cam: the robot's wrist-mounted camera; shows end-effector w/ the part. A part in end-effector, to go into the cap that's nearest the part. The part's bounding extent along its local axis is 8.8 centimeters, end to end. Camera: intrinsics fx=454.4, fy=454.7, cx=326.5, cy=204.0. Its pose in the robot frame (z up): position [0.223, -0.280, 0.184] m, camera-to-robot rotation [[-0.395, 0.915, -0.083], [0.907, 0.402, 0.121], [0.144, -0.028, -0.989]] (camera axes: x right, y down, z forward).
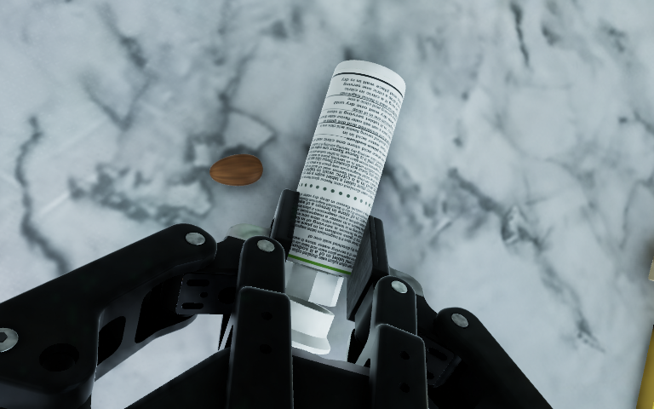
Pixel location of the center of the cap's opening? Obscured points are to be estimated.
x=298, y=299
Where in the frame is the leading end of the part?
x=304, y=297
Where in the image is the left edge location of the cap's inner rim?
x=266, y=285
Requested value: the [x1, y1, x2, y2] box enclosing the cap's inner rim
[267, 286, 329, 313]
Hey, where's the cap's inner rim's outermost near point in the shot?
x=297, y=302
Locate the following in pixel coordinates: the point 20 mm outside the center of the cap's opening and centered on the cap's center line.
x=319, y=249
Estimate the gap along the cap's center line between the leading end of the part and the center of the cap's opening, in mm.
1.6
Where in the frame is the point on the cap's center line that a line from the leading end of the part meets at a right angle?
x=300, y=295
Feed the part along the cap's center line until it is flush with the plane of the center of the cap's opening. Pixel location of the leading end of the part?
x=303, y=301
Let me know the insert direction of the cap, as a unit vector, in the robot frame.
[1.00, 0.00, 0.04]
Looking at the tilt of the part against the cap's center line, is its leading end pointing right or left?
right
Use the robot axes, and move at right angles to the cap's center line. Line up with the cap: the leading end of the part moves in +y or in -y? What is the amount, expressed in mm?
1.9 mm -y
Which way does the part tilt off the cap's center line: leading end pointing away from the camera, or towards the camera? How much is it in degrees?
1° away
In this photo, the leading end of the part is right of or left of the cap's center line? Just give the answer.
right
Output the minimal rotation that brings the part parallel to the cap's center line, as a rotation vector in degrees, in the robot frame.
[0, 0, -6]
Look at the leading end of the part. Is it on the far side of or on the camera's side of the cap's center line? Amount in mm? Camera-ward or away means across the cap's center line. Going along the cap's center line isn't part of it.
Hard to tell from this view: probably between 13.0 mm to the camera's side and 3.0 mm to the far side. A closer look or another angle would help.
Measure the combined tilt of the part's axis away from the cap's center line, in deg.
6
